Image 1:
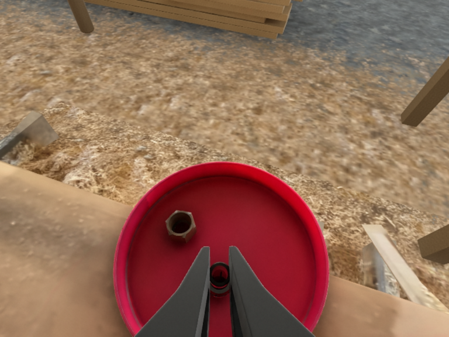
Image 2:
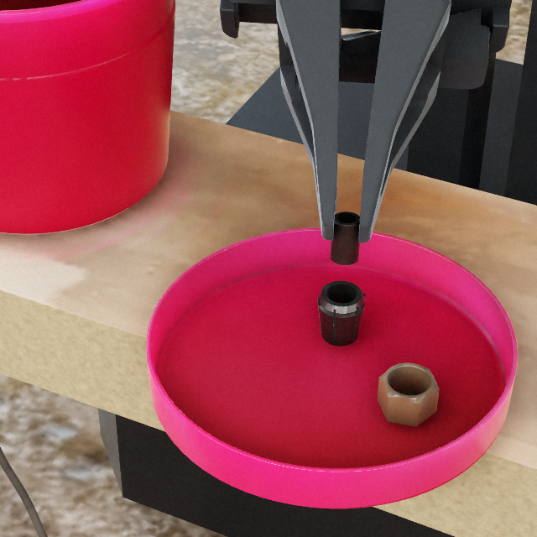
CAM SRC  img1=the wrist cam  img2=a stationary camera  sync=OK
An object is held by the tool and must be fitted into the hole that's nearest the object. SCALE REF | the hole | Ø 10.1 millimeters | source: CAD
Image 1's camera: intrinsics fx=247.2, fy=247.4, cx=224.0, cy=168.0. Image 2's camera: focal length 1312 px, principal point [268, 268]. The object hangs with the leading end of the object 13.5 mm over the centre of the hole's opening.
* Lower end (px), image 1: [219, 276]
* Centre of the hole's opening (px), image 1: [219, 278]
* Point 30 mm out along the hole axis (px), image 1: [220, 264]
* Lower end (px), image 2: [344, 258]
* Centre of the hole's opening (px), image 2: [341, 293]
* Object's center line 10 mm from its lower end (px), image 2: [346, 231]
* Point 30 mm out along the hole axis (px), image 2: [345, 220]
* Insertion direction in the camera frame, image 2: [-0.01, 0.79, 0.62]
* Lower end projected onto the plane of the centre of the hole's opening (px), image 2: [342, 290]
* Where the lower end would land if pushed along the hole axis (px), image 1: [219, 282]
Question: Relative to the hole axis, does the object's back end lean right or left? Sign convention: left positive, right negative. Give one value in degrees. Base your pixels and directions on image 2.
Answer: -0.7
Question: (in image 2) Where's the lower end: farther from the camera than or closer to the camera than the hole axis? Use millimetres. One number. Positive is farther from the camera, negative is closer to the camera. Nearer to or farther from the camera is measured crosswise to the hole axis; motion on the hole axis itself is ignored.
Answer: 1.7
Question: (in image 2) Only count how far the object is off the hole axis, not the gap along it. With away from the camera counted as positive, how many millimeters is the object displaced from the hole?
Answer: 1.7 mm
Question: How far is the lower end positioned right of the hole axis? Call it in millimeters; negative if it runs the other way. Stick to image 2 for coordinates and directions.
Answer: 0.2
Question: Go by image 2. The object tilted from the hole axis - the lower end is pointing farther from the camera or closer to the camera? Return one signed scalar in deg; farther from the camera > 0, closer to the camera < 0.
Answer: -6.9
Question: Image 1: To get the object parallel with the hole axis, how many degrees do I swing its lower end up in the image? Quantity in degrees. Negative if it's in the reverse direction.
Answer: -6.9
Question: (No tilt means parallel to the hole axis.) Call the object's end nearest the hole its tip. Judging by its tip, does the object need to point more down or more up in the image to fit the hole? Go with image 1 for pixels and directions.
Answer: down
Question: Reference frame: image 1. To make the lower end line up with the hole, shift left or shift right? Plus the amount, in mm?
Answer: 0.1 mm right
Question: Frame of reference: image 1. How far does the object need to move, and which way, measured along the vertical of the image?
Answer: 1.7 mm toward the top
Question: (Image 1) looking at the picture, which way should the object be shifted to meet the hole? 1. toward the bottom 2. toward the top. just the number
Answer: 2
